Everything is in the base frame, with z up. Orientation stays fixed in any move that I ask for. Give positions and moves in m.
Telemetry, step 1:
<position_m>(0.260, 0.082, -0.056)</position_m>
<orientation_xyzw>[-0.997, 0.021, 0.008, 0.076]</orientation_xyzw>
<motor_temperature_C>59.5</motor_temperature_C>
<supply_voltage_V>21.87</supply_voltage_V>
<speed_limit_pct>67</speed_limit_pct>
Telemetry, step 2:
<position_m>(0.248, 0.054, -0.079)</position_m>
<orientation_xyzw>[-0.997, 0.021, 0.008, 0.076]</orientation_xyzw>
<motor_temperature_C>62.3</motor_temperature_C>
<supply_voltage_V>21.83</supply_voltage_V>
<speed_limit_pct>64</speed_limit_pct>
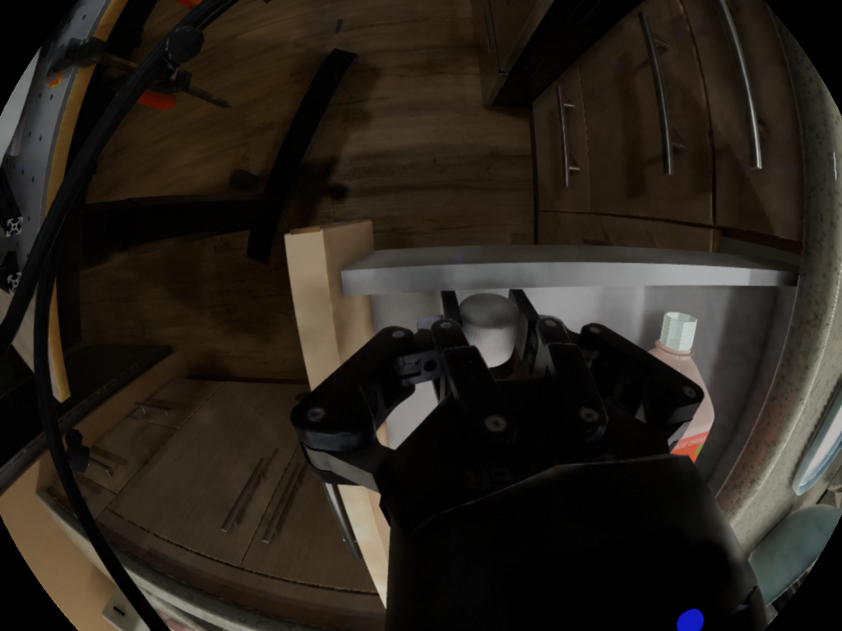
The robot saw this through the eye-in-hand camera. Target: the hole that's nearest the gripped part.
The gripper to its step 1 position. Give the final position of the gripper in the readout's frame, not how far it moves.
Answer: (0.260, 0.082, -0.056)

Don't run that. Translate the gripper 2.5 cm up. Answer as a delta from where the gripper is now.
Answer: (0.000, 0.000, 0.025)
